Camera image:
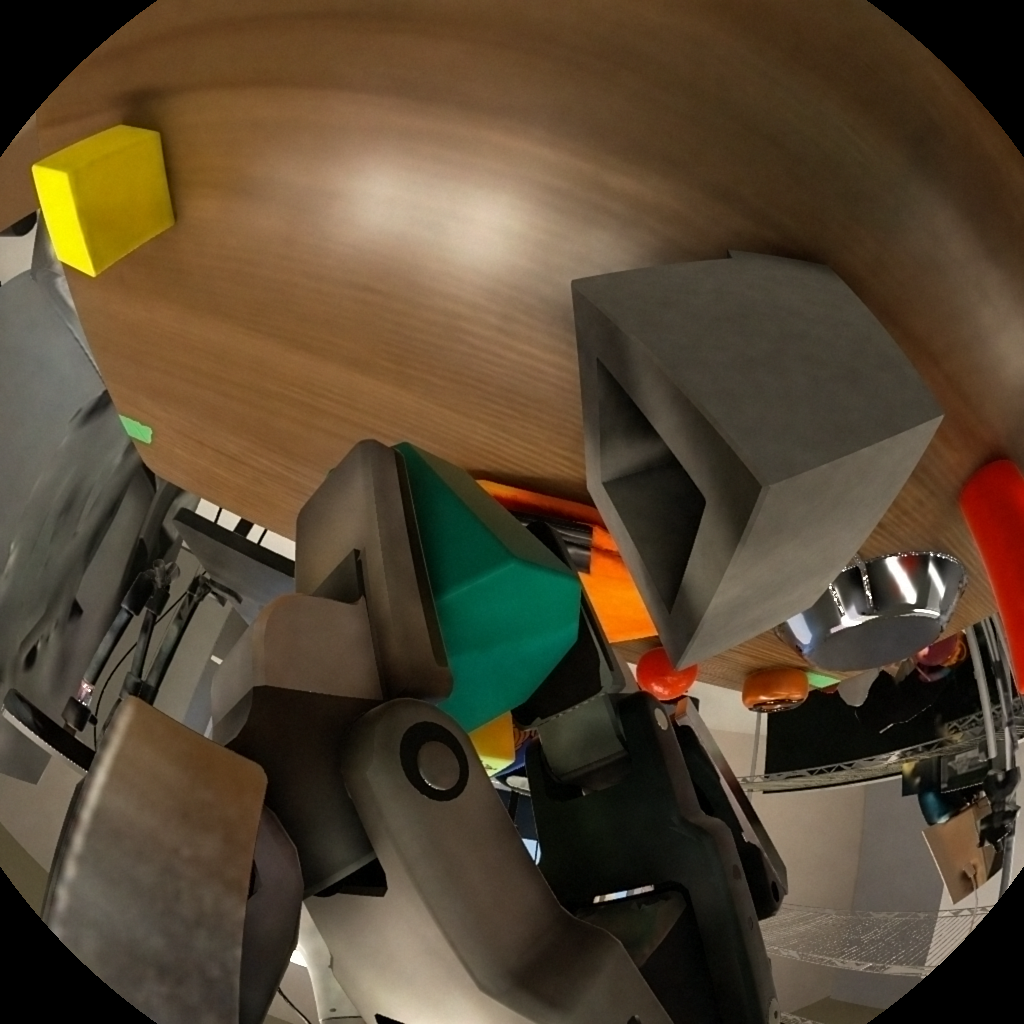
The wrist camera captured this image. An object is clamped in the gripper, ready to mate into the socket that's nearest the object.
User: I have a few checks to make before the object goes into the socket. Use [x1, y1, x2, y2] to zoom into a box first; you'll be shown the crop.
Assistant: [390, 290, 960, 860]
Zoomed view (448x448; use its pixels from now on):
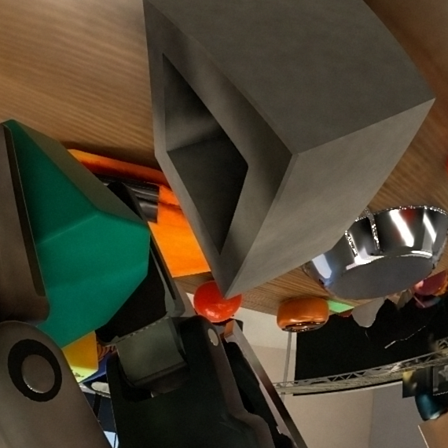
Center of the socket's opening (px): (195, 155)
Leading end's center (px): (98, 201)
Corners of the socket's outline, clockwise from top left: (162, 51), (249, 165), (219, 255), (165, 150)
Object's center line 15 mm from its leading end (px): (43, 228)
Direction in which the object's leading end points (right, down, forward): [0.85, -0.37, 0.38]
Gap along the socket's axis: 26.6 mm
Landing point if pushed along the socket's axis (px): (199, 169)

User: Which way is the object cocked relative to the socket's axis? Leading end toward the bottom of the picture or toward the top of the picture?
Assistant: Up

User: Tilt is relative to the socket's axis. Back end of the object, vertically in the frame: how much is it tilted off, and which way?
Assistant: 7°, down

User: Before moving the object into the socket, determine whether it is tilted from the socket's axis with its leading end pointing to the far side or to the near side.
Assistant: Far side

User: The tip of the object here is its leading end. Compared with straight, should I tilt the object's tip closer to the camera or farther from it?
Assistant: Closer to the camera.

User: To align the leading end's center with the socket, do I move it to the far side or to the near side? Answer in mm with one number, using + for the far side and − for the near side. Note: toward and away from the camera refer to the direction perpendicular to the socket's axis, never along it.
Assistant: 0.3

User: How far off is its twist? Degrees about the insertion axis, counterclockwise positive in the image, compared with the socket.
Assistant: +10

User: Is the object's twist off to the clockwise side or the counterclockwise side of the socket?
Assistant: counterclockwise
